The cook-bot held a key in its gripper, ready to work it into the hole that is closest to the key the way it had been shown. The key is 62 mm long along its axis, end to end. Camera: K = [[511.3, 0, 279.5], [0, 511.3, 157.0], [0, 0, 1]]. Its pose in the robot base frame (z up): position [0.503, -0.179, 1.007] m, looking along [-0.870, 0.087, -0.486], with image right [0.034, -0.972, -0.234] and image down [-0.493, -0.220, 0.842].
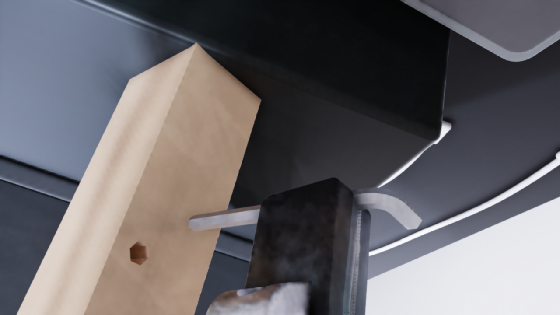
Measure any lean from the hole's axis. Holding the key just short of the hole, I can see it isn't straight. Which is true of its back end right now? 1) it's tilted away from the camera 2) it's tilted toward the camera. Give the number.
1
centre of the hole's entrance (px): [139, 253]
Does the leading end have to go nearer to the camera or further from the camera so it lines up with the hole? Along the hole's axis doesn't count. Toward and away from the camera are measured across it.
further
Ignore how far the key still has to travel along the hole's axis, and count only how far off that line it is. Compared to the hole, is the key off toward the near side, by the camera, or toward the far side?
Toward the near side, 2.2 mm.
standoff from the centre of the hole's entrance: 32.3 mm
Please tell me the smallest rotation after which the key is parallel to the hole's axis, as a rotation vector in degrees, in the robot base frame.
[-1, -1, 3]
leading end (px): [193, 223]
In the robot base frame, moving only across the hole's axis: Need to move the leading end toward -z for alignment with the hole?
no
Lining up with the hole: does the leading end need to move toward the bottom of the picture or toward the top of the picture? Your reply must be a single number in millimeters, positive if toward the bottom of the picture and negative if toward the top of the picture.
+6.7
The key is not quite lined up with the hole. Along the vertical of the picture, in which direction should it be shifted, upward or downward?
Downward
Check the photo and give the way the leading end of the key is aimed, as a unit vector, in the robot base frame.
[-0.65, 0.76, 0.02]
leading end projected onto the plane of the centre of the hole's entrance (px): [131, 232]
